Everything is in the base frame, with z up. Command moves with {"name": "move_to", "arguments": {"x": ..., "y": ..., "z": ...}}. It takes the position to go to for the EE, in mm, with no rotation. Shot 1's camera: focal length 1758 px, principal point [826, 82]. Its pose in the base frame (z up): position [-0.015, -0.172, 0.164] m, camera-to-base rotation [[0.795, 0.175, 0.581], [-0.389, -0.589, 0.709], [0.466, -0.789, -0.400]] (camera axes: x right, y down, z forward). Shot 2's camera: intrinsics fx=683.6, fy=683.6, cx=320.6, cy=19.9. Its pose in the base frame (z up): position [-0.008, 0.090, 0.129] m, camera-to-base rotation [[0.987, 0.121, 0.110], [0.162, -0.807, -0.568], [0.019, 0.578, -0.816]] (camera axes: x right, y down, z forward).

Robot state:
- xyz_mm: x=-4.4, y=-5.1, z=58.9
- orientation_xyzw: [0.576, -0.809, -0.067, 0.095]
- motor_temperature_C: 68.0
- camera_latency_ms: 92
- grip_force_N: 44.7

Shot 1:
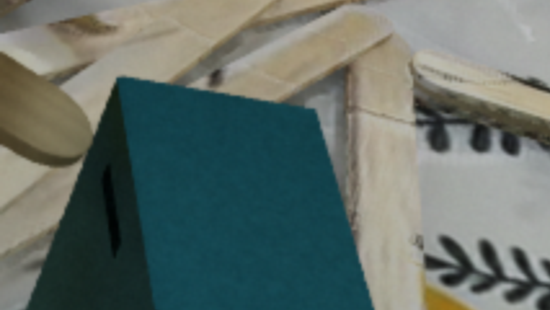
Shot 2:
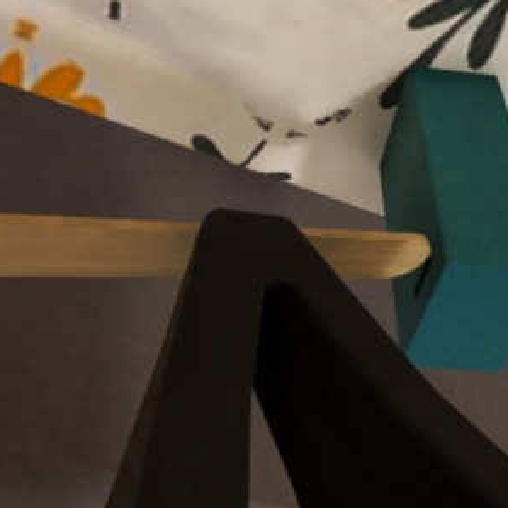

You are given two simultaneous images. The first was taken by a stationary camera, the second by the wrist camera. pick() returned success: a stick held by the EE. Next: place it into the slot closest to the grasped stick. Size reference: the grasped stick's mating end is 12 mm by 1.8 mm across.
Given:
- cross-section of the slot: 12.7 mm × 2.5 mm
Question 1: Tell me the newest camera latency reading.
92 ms
